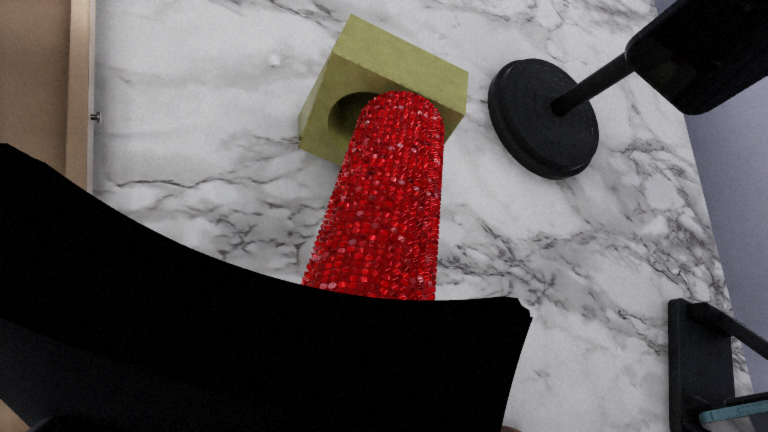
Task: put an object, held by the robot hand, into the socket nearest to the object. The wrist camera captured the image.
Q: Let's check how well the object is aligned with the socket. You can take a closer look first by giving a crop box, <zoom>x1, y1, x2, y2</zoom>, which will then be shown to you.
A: <zoom>170, 0, 580, 410</zoom>
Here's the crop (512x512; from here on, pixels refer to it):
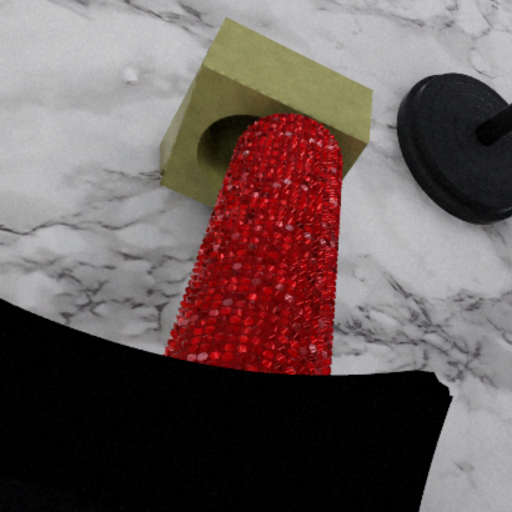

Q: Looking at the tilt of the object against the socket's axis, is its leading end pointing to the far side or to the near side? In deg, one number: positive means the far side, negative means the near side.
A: 4.8

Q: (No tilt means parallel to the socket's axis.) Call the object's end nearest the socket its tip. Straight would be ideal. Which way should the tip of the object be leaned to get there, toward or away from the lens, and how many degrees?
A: Toward the lens, 4.8°

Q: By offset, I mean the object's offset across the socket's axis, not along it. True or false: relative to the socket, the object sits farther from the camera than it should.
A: False

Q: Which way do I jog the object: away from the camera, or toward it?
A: away

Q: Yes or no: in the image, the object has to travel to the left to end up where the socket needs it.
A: Yes

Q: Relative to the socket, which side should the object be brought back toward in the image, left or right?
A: Left

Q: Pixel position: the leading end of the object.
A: (288, 159)

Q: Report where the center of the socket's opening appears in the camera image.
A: (249, 162)

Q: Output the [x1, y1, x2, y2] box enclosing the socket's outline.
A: [197, 114, 302, 203]

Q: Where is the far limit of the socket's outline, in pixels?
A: (240, 201)

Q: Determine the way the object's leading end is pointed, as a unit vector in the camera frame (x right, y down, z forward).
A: [0.13, -0.67, 0.73]

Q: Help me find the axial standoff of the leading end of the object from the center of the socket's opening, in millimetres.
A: 3.8 mm

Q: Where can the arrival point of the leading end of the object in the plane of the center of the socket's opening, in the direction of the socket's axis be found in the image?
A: (290, 153)

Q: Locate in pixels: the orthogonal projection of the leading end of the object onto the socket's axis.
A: (247, 168)

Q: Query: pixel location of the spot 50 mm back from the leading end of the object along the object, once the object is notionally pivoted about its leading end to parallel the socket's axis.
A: (266, 256)
